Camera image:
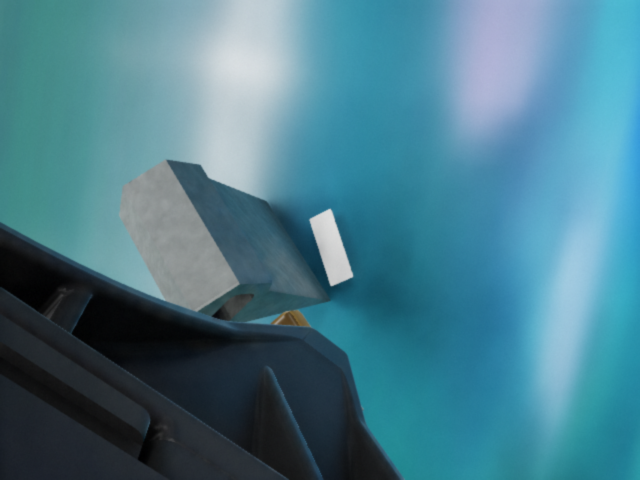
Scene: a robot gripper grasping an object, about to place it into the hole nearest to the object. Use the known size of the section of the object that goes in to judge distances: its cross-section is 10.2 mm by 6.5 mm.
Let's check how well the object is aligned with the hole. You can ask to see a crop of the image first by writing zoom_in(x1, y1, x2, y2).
zoom_in(150, 190, 340, 380)
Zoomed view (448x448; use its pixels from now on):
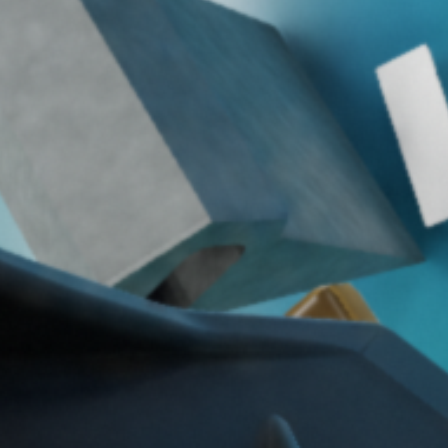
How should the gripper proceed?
Swing the object's back end 2° left and 4° towards the camera, pivoting on its leading end. Twist it 6° counterclockwise, as seen from its back end. Shift the object 8.6 mm left and 2.7 mm away from the camera. Then slide it straight in.
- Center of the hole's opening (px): (187, 283)
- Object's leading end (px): (302, 306)
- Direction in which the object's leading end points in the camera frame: [-0.55, -0.78, 0.30]
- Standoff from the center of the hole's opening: 9.3 mm
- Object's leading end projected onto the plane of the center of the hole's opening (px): (256, 231)
